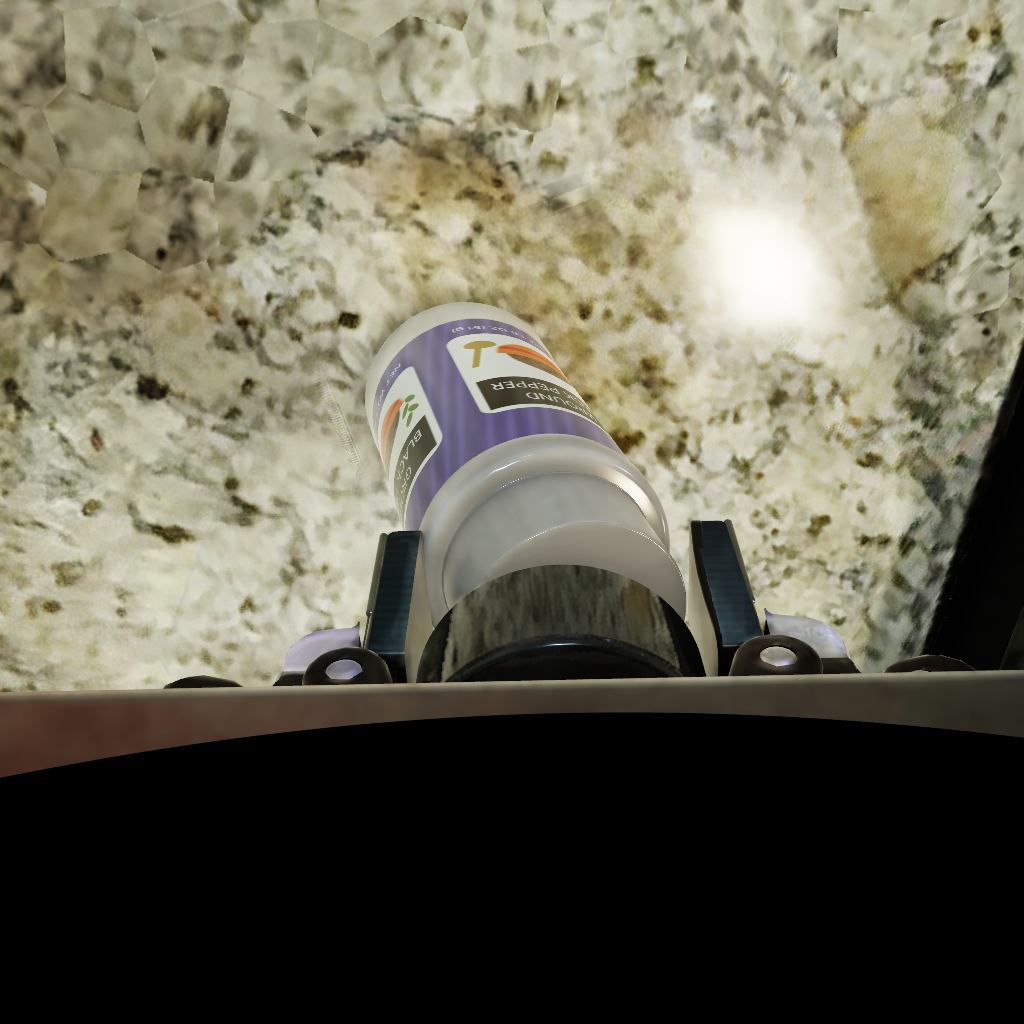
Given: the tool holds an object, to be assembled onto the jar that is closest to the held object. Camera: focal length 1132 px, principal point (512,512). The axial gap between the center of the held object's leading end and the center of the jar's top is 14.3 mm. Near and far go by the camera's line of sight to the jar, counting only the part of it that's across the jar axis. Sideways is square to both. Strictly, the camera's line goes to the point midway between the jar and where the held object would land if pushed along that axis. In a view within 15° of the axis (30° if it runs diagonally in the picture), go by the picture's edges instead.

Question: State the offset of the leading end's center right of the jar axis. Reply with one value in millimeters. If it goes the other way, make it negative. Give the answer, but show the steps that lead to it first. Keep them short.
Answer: Leading end at (560,692), jar at (577,624)
Gap along the axis ≈ 14.3 mm
Pushed straight on, it lands at (537,641)
Its miss has a component of 42.6 px left
Scale that way ≈ 6.02 px/mm
Offset = 42.6 / 6.02 = 7.1 mm
Final answer: -7.1
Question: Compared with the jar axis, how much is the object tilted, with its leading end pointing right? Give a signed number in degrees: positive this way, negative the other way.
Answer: 11
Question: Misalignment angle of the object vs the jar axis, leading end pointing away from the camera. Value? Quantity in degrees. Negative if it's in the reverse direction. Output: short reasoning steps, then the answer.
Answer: Leading end at (560,692)
10 mm back along its center line: (562,730)
If it were straight, that would be at (577,732)
The difference has a component of 7.3 px closer to the camera
At about 5.18 px/mm, that's 7.3 / 5.18 = 1.4 mm
Its tail end leans asin(1.4 / 10) = 8° that way, so its leading end points farther from the camera
Final answer: 8
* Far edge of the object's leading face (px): (608,800)
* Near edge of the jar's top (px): (535,534)
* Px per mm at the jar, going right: 6.0
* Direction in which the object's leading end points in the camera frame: [0.00, -0.41, 0.91]
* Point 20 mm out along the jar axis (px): (613,696)
